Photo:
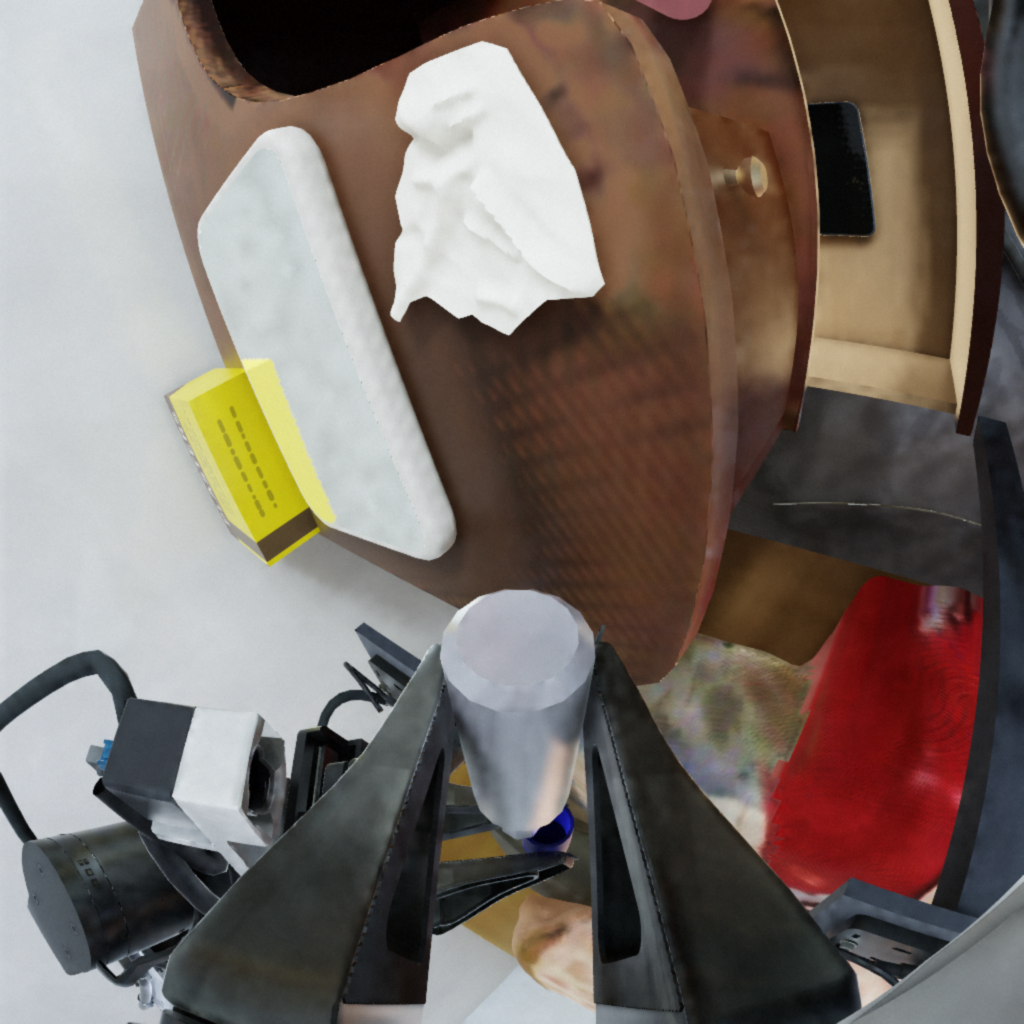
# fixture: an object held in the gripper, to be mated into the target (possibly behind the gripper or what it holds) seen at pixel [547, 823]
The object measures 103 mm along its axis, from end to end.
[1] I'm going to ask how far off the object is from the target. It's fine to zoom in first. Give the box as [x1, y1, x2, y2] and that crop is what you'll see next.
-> [450, 740, 630, 920]
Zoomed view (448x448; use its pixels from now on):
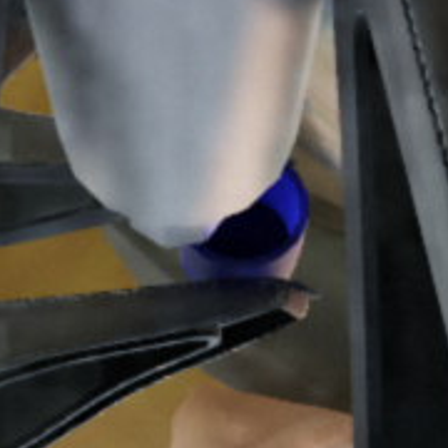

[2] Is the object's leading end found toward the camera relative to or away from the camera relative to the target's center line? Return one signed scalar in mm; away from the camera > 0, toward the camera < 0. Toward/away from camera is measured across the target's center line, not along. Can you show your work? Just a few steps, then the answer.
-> Leading end at [176, 200], target at [242, 207]
Gap along the axis ≈ 5.4 mm
Pushed straight in, it lands at [176, 211]
Its miss has a component of 6.2 px toward the camera
Scale that way ≈ 6.78 px/mm
Offset = 6.2 / 6.78 = 0.9 mm
Final answer: -0.9

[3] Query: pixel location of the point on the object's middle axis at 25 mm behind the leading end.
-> [174, 139]

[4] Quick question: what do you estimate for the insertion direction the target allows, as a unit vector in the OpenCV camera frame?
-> [0.03, 0.78, 0.63]

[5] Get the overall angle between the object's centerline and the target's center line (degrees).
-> 0
